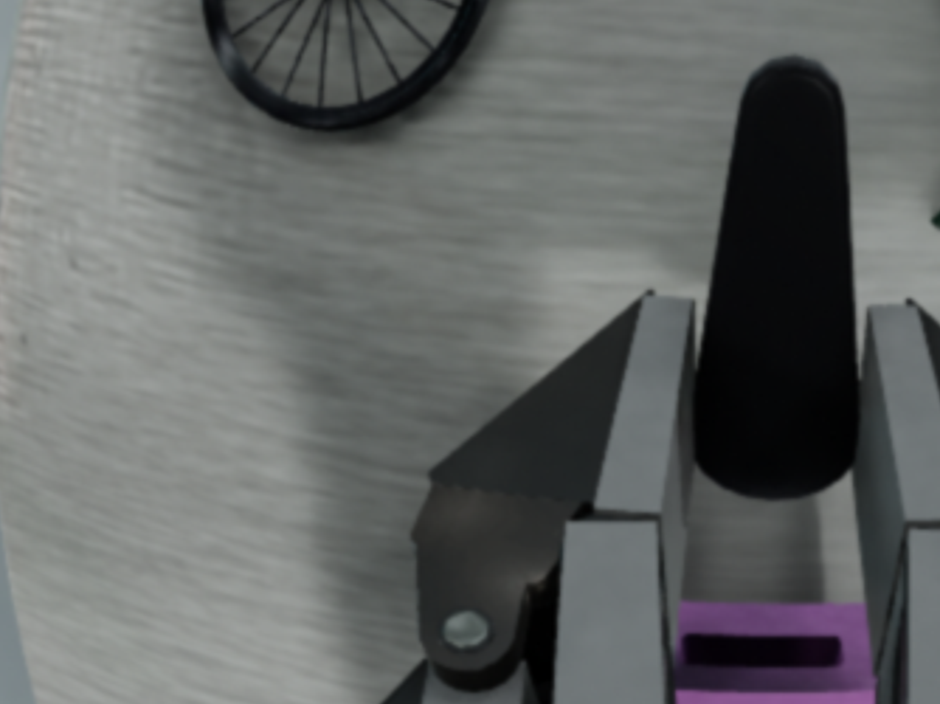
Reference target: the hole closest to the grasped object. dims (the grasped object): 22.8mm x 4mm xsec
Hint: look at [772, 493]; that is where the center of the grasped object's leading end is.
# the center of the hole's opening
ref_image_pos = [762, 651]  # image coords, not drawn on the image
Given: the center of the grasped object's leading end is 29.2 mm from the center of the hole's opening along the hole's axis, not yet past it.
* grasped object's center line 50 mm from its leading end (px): [785, 187]
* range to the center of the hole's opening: 14.3 cm
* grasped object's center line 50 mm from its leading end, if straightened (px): [797, 173]
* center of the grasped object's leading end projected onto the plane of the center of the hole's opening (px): [762, 613]

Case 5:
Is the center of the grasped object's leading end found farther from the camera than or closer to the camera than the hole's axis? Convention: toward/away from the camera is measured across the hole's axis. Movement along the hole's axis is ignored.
farther

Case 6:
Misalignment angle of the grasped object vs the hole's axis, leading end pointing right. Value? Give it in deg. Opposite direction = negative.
1

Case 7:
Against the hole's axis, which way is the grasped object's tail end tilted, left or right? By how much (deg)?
left, 1°

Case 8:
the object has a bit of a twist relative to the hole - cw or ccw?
cw

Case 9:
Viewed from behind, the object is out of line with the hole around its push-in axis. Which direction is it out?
Clockwise

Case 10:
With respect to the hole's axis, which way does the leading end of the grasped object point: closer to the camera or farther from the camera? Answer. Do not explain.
farther

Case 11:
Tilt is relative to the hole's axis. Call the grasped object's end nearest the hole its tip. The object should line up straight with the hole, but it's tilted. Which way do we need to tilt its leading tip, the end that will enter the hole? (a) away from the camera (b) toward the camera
b
